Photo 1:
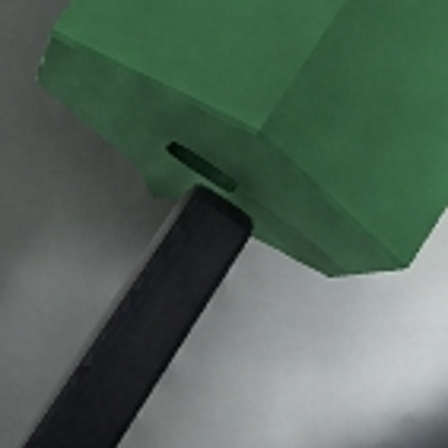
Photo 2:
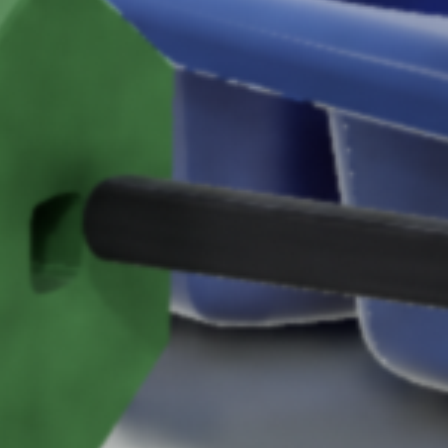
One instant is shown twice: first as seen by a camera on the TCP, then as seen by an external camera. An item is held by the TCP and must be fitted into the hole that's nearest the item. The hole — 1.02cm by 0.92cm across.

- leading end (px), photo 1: (226, 199)
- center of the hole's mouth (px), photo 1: (202, 167)
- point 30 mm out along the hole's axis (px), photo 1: (68, 369)
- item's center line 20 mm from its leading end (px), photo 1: (136, 336)
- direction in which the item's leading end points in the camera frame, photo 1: [0.55, -0.83, 0.06]
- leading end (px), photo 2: (98, 214)
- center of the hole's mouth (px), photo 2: (56, 242)
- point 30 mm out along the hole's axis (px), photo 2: (340, 274)
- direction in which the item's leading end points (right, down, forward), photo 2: [-0.87, -0.15, 0.47]
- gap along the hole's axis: 2.2 mm
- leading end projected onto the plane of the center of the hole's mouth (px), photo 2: (78, 211)
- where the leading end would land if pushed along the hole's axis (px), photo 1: (235, 185)
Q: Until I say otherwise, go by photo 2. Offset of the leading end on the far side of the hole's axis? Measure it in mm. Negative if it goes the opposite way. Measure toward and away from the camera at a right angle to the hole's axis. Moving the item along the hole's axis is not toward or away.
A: 3.8
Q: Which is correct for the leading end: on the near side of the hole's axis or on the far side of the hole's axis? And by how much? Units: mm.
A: far side, 3.8 mm
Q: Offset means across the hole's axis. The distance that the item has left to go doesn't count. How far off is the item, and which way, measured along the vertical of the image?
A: 3.2 mm toward the top
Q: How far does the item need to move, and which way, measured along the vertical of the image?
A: 3.2 mm toward the bottom
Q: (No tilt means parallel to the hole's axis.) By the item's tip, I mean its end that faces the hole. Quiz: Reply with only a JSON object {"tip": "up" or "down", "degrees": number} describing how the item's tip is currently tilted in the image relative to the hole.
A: {"tip": "up", "degrees": 2}
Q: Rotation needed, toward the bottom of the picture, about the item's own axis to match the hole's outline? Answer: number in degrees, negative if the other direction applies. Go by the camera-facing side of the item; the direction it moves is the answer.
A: 6
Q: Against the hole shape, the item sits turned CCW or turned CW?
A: CW
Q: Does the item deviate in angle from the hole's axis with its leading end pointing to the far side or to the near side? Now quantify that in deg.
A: near side, 1 degree
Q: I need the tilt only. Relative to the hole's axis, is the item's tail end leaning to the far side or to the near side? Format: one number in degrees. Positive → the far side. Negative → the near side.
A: 1
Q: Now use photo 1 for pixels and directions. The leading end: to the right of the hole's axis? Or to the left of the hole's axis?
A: right
